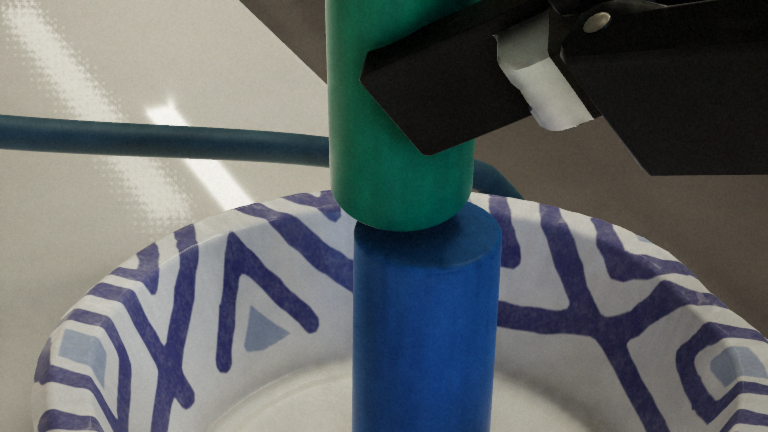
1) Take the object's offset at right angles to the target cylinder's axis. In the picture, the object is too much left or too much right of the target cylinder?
Too much left

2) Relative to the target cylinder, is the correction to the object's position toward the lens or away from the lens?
Toward the lens

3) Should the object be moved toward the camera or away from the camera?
toward the camera

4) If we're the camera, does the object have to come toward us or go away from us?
toward us

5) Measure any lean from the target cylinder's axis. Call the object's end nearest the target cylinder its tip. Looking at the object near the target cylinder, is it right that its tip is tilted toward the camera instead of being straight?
No

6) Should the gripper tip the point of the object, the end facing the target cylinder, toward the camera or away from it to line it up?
Toward the camera
